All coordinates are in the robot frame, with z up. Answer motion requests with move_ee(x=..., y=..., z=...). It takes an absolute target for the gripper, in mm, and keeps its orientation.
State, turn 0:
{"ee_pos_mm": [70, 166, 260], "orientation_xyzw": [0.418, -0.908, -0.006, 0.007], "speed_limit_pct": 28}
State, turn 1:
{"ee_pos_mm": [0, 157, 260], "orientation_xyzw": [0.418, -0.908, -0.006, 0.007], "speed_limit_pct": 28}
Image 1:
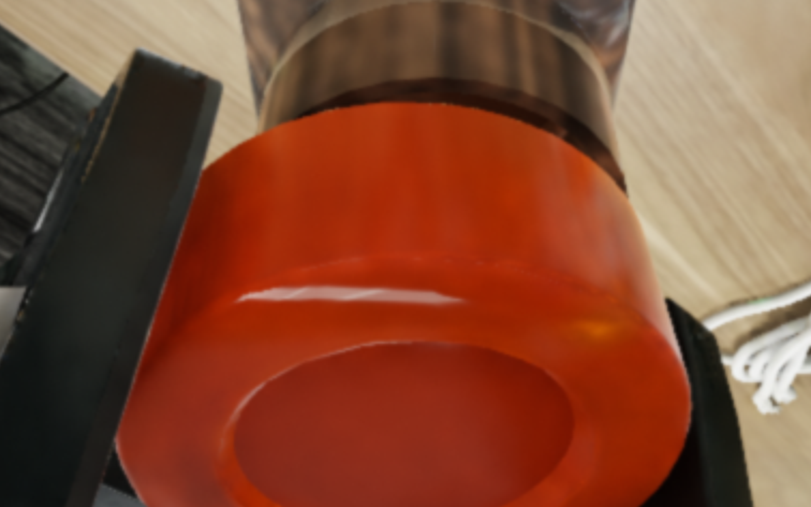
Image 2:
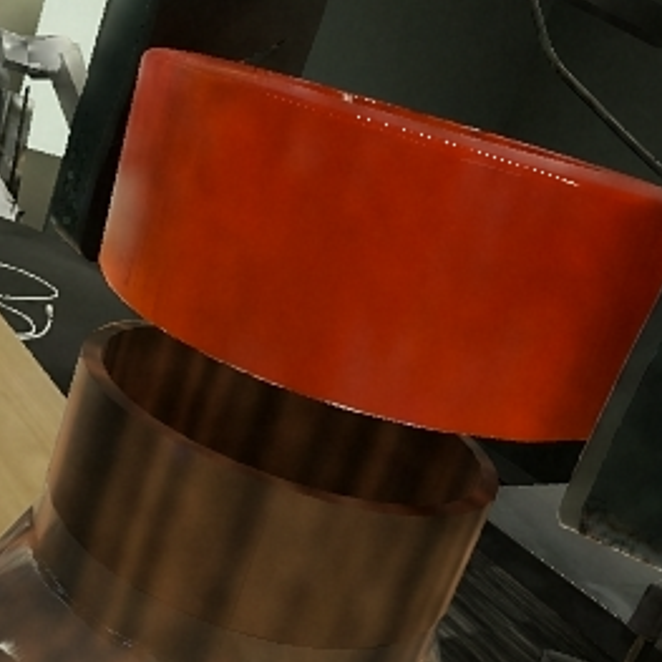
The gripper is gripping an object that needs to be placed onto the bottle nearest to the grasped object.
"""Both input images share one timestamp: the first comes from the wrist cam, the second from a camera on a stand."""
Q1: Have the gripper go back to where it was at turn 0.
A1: move_ee(x=70, y=166, z=260)

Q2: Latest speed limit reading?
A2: 28%

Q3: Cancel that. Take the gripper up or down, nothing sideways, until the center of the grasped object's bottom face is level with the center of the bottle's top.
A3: move_ee(x=0, y=157, z=251)

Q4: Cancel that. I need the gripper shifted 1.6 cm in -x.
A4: move_ee(x=-16, y=157, z=260)
